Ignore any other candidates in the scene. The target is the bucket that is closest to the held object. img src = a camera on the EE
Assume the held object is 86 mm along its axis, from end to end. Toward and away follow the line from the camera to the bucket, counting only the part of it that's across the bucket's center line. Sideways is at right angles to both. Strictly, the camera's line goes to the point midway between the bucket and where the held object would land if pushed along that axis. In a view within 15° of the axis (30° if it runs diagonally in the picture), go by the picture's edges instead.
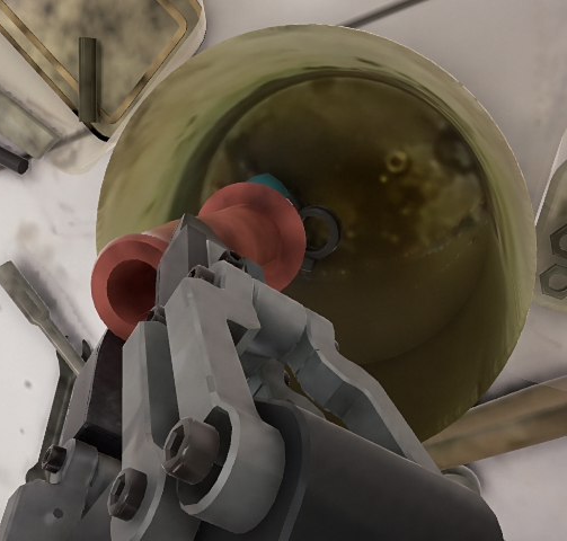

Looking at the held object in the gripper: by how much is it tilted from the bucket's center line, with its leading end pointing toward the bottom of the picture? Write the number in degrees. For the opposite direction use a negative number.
1
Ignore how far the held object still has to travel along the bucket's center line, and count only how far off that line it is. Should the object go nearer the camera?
Yes
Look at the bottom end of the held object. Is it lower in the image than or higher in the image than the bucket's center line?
Higher
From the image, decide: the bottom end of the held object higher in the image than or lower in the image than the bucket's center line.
Higher
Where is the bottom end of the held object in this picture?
(250,240)
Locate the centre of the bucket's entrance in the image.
(286,260)
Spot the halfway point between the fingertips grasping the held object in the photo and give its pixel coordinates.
(166,256)
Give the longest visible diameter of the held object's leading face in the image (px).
115 px
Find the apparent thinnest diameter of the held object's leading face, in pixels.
107 px
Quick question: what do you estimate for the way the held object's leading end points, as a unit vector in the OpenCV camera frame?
[0.39, -0.19, 0.90]
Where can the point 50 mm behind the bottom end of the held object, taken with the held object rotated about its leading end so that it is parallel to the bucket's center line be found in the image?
(196,267)
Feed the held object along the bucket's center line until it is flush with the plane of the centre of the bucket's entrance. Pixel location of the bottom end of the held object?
(253,238)
